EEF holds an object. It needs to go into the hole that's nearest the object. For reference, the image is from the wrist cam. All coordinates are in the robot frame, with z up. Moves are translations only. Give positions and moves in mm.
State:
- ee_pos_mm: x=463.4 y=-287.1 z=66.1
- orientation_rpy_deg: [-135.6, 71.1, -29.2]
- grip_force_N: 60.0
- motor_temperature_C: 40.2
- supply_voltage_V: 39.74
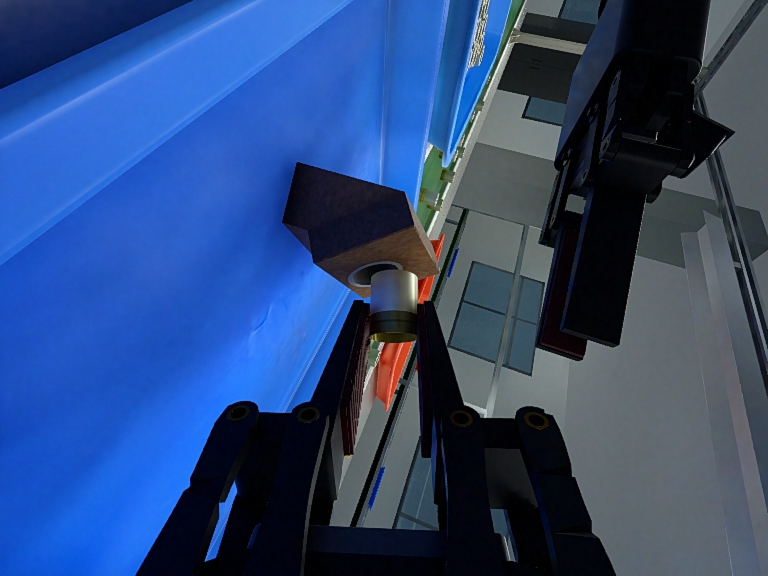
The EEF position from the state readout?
x=463.4 y=-287.1 z=66.1
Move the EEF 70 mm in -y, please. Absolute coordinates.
x=463.4 y=-357.1 z=66.1
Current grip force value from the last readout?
60.0 N
